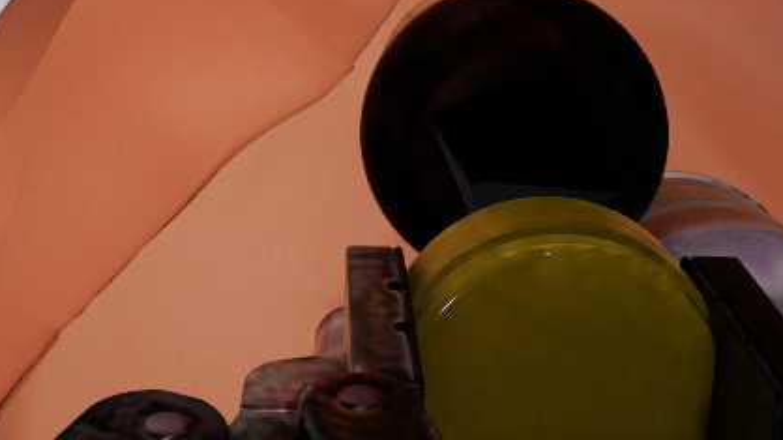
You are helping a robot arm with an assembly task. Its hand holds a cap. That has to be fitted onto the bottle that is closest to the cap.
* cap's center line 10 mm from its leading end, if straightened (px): (547, 364)
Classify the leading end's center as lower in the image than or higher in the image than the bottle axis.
lower
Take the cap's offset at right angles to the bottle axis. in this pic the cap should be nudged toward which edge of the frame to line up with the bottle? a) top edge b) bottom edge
a
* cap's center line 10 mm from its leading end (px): (554, 380)
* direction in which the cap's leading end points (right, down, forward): [0.02, -0.25, 0.97]
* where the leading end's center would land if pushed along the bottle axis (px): (528, 306)
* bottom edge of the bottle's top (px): (524, 268)
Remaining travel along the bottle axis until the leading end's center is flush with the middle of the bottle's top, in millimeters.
Can't tell exactly from nearly end-on: probably 8 to 28 mm. A look from the side would help.
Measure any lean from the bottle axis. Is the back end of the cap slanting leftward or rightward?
It slants rightward.
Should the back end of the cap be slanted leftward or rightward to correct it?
It should be slanted leftward.
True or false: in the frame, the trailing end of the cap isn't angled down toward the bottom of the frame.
False
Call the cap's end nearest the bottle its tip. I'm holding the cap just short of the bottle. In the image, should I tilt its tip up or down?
Down
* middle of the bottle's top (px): (525, 157)
